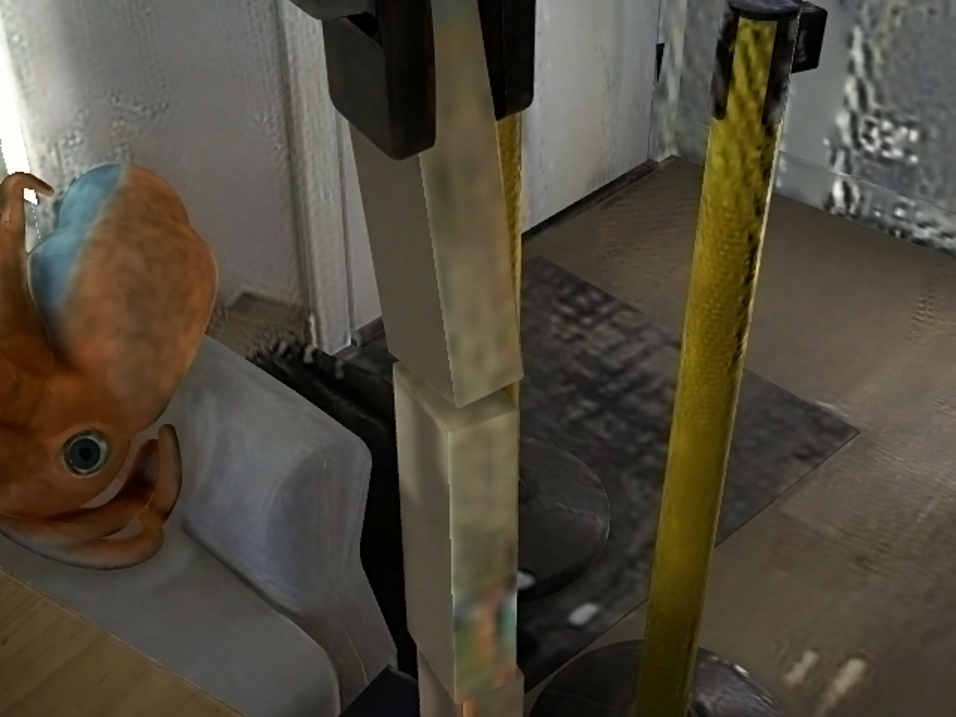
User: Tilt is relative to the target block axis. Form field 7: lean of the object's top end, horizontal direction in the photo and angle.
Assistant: Left, 5°

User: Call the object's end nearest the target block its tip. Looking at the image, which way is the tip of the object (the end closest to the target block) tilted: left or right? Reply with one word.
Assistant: right

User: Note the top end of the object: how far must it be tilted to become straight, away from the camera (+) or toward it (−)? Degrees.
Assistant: -2°

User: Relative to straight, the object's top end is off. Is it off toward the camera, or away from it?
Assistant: away

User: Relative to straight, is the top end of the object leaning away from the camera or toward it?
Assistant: It leans 2 degrees away from the camera.

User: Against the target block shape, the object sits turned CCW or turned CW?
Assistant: CCW

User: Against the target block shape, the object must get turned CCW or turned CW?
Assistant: CW

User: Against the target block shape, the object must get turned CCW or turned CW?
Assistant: CW
